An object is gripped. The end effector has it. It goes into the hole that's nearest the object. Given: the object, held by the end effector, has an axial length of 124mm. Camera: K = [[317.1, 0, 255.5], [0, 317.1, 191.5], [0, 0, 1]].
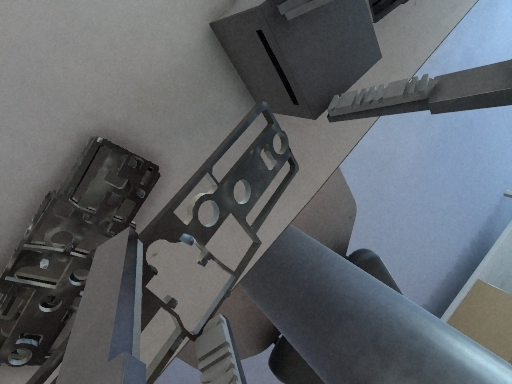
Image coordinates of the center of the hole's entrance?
(279, 70)
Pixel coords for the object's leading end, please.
(283, 133)
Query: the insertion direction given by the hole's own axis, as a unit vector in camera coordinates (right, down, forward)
[0.71, -0.68, 0.20]
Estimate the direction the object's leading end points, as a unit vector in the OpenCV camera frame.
[0.52, -0.71, 0.47]
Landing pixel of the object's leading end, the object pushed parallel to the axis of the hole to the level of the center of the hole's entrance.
(313, 106)
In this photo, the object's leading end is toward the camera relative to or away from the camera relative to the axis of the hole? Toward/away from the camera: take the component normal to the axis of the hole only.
toward
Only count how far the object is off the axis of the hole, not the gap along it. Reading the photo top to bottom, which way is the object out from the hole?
Toward the bottom
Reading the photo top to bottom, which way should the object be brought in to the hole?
Toward the top
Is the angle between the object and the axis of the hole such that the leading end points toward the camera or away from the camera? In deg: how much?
away, 18°
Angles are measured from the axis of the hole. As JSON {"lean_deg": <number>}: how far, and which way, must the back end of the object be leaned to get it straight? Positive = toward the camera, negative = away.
{"lean_deg": -18}
